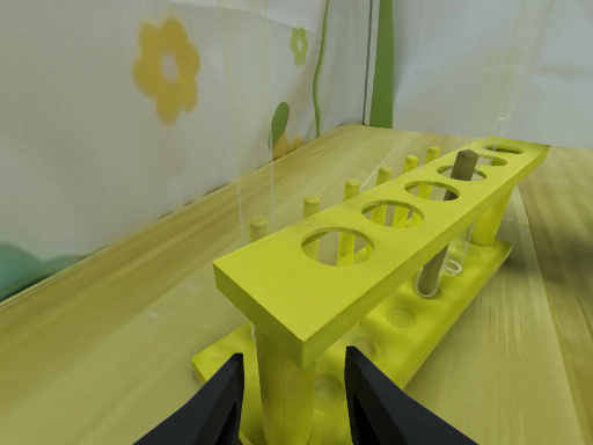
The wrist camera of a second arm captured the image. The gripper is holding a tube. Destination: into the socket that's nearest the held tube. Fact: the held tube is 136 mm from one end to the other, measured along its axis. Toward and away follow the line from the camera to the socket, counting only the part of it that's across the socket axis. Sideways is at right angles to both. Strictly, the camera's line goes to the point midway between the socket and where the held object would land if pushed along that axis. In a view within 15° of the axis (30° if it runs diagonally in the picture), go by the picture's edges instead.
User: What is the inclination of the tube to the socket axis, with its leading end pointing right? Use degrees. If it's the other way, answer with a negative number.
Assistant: 0
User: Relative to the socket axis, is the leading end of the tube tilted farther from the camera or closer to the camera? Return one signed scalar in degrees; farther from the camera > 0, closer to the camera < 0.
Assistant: -6
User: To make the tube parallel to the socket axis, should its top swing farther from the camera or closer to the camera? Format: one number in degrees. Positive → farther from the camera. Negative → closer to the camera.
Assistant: -6
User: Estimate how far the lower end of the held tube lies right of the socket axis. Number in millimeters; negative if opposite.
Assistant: -6
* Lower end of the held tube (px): (498,122)
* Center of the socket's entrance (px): (502,148)
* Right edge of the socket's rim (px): (524,151)
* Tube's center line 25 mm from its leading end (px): (513,77)
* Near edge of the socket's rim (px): (501,153)
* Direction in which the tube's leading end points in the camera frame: [-0.07, 0.91, 0.41]
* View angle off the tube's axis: 87°
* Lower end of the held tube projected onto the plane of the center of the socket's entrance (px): (490,147)
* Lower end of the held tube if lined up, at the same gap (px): (510,123)
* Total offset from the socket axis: 6 mm
